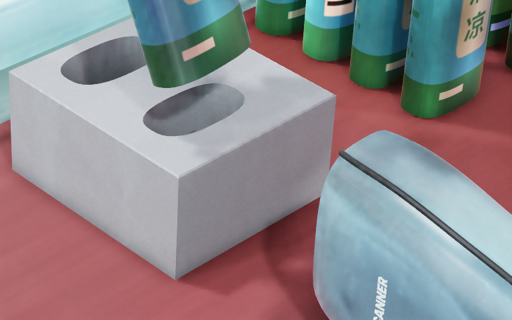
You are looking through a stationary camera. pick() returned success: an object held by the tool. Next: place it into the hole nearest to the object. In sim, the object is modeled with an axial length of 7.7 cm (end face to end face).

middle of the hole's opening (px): (194, 109)
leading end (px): (202, 62)
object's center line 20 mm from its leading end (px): (186, 7)
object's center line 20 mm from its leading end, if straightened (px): (204, 10)
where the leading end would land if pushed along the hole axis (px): (200, 112)

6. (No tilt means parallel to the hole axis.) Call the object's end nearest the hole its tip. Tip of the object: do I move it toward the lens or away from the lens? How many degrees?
Away from the lens, 10°

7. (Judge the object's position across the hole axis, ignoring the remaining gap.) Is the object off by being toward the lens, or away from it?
Toward the lens, 2 mm.

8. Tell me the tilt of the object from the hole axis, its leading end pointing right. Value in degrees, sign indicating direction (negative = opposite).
17

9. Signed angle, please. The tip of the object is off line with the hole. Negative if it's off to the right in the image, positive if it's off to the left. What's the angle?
-17°
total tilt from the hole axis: 20°
